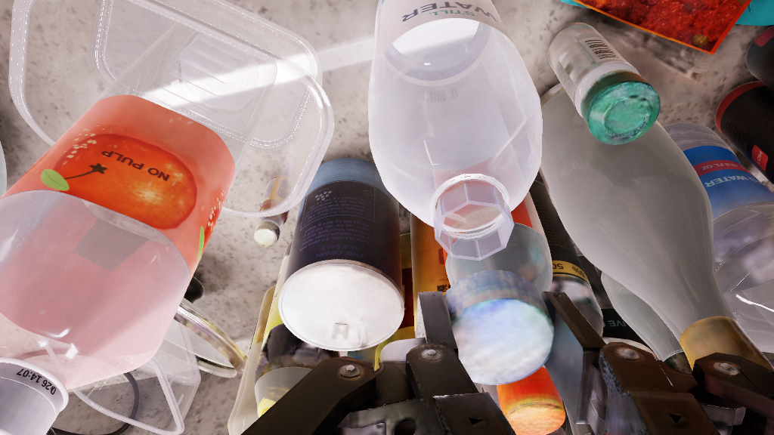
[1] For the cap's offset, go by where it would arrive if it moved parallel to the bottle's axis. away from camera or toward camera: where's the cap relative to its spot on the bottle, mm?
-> away from camera, 6 mm
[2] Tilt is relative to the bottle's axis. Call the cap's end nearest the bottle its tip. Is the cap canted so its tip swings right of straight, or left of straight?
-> Left
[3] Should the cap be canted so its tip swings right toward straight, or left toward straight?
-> Right
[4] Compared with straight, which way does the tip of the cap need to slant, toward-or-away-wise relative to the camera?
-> Toward the camera
